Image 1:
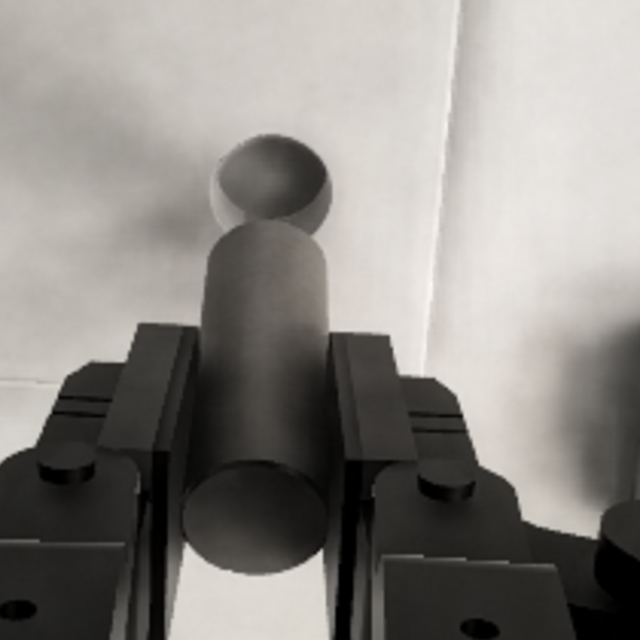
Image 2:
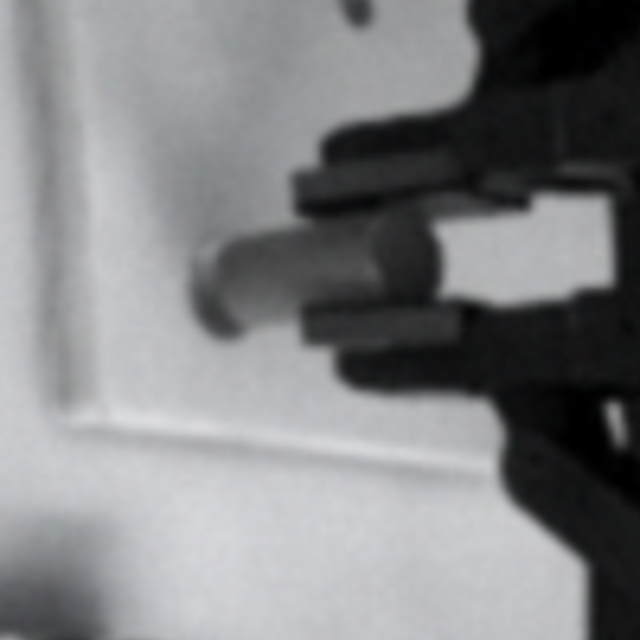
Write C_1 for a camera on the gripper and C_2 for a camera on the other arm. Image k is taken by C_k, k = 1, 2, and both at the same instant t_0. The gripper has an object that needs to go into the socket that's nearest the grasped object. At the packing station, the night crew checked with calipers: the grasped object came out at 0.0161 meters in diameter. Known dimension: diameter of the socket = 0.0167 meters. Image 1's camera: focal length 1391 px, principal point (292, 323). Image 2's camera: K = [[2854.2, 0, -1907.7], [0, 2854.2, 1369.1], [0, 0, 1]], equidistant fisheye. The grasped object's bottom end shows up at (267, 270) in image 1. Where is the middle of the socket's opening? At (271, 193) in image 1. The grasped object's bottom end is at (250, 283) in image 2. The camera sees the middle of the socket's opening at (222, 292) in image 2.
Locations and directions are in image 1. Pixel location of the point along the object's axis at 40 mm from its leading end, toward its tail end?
(257, 464)
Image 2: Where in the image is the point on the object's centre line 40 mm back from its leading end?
(376, 261)
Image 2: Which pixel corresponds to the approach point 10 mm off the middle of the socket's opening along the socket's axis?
(259, 289)
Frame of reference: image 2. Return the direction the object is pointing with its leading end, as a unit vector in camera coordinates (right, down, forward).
[0.17, -0.25, 0.95]
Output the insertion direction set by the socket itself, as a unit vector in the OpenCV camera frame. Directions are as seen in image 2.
[-0.02, -0.25, 0.97]
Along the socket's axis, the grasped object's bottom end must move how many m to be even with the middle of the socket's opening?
0.0140 m
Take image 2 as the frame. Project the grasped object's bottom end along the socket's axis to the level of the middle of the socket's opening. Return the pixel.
(198, 288)
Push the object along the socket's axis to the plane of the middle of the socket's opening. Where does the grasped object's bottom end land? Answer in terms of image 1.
(268, 234)
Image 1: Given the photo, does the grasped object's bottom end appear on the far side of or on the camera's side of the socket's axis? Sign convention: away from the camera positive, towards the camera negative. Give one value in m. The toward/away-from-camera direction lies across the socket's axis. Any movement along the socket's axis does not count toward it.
0.0061
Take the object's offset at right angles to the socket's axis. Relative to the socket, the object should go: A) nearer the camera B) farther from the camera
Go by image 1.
A
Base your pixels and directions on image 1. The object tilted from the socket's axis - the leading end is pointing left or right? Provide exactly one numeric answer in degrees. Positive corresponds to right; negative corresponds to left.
1
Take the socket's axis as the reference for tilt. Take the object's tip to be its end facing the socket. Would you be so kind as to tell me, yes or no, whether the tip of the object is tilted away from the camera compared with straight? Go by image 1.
No
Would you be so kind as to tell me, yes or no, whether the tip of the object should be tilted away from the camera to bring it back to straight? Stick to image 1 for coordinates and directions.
Yes
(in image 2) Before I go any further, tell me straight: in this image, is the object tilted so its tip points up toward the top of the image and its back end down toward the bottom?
No
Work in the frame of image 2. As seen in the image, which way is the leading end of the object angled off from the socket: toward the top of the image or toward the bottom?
bottom
